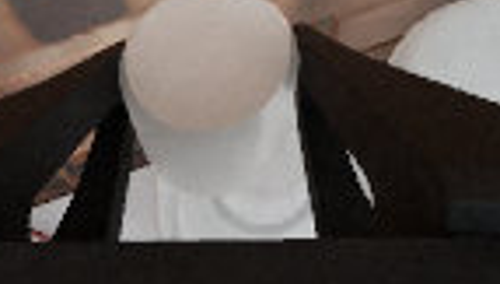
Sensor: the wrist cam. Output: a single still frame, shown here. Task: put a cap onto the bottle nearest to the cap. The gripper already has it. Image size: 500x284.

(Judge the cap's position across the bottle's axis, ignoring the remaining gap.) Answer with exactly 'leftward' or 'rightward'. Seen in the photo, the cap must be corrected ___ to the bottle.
rightward
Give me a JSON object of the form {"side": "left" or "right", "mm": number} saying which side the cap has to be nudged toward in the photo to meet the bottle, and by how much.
{"side": "right", "mm": 11}
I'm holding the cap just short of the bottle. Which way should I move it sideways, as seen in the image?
Right.
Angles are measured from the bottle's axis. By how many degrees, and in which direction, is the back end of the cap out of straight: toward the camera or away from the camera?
4°, away from the camera
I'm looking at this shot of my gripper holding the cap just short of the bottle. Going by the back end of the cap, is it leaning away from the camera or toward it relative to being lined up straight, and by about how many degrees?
Away from the camera, 4°
